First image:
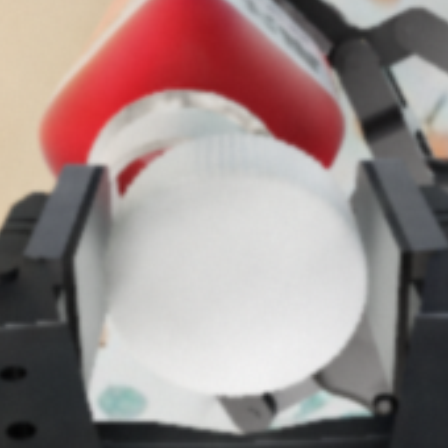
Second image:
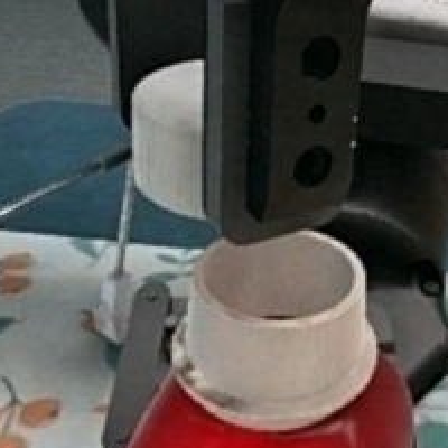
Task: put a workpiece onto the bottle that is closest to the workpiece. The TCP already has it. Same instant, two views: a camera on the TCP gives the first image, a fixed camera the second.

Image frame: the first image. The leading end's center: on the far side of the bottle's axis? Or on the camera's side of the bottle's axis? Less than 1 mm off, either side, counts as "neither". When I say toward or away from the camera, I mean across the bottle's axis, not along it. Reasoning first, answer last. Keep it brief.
The first image: leading end at (234, 246), bottle at (181, 220)
The second image: leading end at (245, 170), bottle at (280, 270)
Let g be the gap along the axis, d the offset away from the first image's camera, and s the offset to the right in the first image
s ≈ 9.4 mm
In the first image it looks 3.4 mm out along the axis: 0.42 g + 0.91 d - 0.06 s = 3.4
In the second image it looks 18.4 mm out along the axis: 0.83 g + 0.25 d + 0.49 s = 18.4
Solving: g = 17.8 mm, d = -3.8 mm
=> camera's side
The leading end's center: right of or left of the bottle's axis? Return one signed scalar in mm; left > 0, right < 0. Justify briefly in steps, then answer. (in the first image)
Leading end at (234, 246), bottle at (181, 220)
Gap along the axis ≈ 17.6 mm
Pushed straight on, it lands at (233, 204)
Its miss has a component of 51.2 px right
Scale that way ≈ 5.47 px/mm
Offset = 51.2 / 5.47 = 9.4 mm
=> -9.4
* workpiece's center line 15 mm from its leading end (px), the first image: (235, 288)
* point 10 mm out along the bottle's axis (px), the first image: (179, 244)
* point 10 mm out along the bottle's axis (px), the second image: (282, 224)
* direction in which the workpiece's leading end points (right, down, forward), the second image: [-0.08, 0.94, 0.34]
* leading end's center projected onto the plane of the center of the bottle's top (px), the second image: (242, 250)
